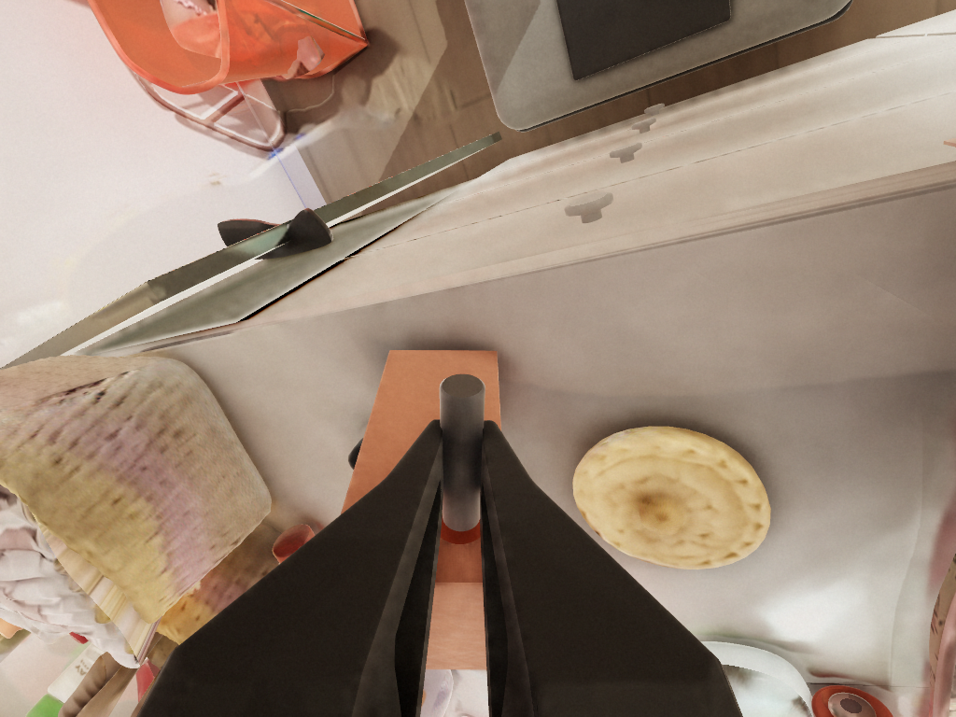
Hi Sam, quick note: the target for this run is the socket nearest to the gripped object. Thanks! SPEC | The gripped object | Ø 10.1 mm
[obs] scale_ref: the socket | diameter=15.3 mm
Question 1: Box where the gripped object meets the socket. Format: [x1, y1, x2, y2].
[340, 370, 570, 600]
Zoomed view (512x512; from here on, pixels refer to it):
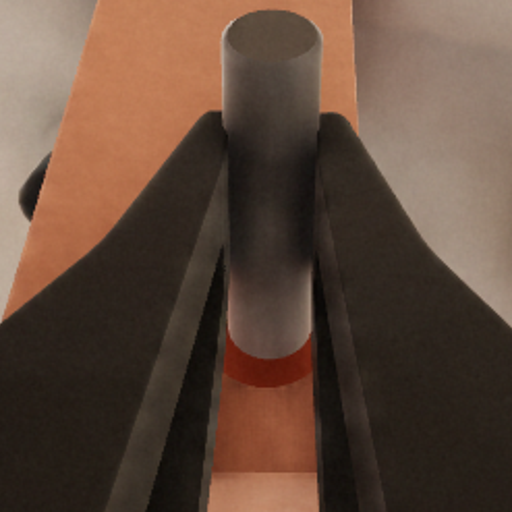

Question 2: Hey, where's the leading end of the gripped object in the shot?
[269, 332]

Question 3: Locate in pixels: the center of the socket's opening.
[268, 333]

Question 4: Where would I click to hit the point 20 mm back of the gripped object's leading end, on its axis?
[270, 213]

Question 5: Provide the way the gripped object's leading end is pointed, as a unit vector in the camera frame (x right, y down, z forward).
[-0.02, 0.85, 0.53]

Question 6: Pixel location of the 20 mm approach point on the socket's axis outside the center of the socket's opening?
[265, 222]

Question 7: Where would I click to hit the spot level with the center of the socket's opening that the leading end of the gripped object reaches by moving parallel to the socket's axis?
[270, 350]

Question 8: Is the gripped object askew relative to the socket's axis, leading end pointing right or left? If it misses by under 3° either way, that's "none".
none

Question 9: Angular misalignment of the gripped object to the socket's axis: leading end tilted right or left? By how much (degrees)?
1° left

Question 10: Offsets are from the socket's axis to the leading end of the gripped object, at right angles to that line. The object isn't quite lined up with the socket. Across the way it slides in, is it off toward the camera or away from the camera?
toward

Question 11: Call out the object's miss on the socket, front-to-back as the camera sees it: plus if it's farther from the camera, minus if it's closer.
-2.4 mm

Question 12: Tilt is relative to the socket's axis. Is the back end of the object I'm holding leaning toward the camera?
No.

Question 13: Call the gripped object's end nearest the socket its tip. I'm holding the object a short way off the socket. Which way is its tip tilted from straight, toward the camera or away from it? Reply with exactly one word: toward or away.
toward
